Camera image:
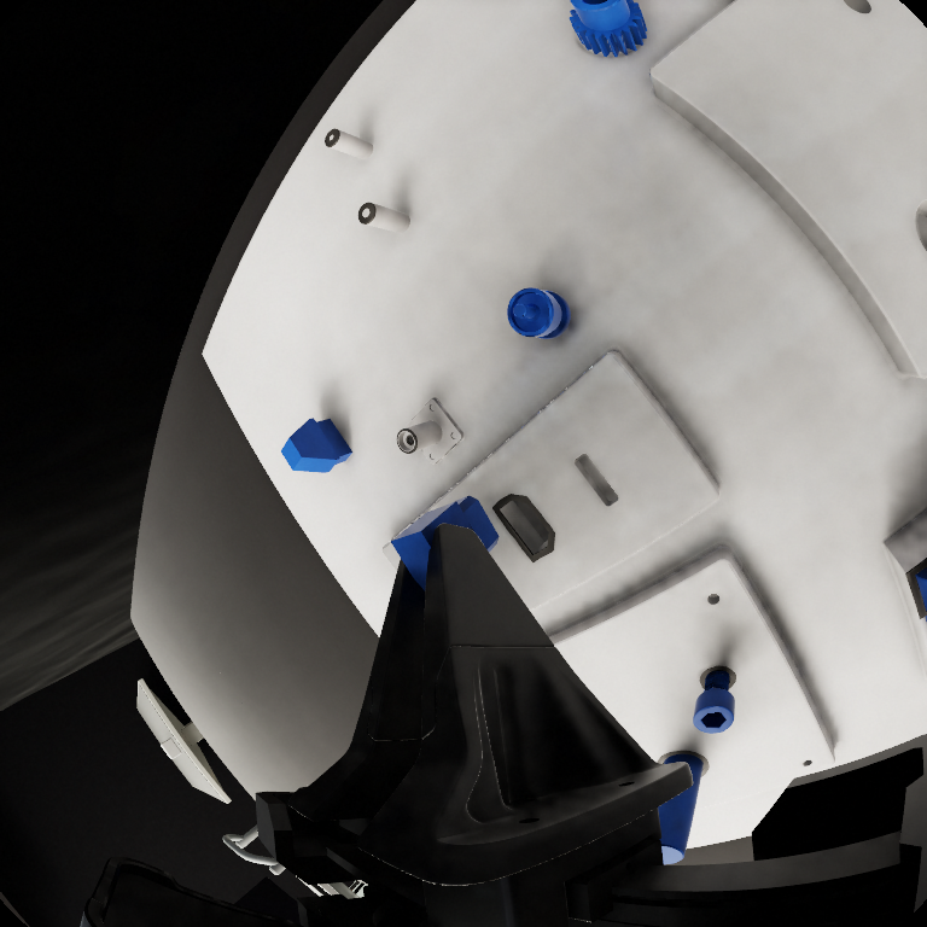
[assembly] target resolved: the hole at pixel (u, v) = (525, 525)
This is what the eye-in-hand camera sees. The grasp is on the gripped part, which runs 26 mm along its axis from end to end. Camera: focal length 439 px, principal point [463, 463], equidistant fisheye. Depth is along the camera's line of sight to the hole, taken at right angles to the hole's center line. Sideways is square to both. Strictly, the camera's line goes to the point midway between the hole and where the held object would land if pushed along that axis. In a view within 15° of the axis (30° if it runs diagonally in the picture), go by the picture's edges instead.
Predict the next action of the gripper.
Swing the gripped part's rear end 4° up in the image and 8° closer to the camera, pivoting on its leading end. Move the gripped part 10.4 mm down in the image and 1.9 mm closer to the camera. Then push it straight in.
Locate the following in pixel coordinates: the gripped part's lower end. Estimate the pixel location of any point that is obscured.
[478, 521]
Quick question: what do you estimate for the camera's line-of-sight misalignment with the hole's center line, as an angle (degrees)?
32°
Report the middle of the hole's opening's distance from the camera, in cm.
13.9 cm
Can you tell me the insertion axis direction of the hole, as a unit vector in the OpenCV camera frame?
[0.50, -0.25, 0.83]
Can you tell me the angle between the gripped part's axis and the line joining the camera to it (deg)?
44°
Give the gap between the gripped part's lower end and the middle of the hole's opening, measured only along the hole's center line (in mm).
15.0 mm
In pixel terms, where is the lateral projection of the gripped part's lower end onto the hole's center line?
[505, 545]
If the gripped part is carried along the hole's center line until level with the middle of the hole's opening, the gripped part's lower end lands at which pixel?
[500, 504]
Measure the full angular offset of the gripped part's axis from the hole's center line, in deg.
9°
